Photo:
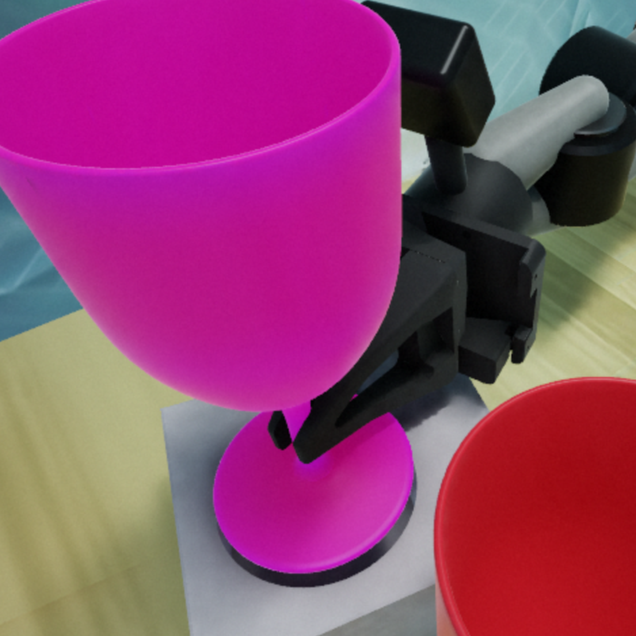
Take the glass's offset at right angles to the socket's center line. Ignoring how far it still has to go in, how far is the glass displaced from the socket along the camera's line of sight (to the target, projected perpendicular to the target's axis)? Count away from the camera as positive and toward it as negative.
-2 mm

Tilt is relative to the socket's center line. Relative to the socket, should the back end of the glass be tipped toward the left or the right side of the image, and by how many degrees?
Toward the right side, 3 degrees

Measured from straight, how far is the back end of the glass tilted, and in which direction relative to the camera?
3°, toward the camera

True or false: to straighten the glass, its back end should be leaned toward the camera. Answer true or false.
false

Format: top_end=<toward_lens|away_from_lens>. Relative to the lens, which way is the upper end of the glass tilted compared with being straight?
top_end=toward_lens
